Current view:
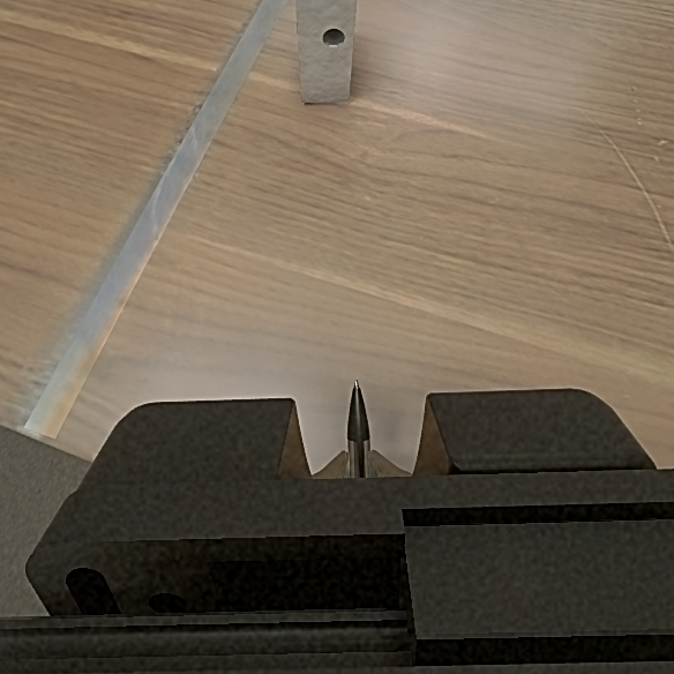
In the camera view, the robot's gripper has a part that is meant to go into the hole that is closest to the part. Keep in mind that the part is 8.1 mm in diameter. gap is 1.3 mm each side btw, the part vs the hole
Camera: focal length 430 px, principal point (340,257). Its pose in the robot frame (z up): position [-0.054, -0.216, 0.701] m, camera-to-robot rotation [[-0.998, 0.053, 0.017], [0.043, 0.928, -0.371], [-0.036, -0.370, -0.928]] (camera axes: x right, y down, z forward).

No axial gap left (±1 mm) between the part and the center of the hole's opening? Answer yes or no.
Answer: No
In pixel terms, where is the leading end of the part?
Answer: (356,379)
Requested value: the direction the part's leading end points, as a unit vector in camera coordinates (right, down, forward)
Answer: [-0.04, -0.99, 0.10]
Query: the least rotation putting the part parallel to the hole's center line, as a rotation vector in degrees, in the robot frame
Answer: [16, 0, 1]
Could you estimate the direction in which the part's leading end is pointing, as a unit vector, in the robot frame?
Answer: [-0.01, -0.96, 0.28]
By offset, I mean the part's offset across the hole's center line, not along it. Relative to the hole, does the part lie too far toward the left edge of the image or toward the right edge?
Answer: It lies too far toward the right edge.
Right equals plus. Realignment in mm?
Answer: -1.9 mm
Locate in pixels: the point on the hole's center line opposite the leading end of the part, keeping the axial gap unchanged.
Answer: (350,379)
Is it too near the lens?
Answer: No
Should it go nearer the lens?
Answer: Yes
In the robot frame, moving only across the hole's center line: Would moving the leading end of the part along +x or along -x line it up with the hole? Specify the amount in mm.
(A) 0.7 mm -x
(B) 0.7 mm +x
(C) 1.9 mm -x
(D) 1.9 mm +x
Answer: D
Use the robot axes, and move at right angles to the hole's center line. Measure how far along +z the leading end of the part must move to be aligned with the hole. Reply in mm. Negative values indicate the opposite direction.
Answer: 2.6
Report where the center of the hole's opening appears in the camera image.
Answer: (333,38)
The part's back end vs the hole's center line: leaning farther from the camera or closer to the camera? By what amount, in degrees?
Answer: Farther, 16°
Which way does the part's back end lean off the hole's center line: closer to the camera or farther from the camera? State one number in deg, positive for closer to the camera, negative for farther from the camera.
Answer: -16
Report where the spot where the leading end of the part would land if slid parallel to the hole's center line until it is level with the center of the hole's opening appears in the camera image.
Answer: (337,42)
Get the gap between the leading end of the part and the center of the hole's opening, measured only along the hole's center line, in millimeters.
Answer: 161.1 mm
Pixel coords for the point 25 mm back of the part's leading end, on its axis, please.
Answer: (359,453)
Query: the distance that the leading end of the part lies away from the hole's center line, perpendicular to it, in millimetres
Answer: 3.2 mm
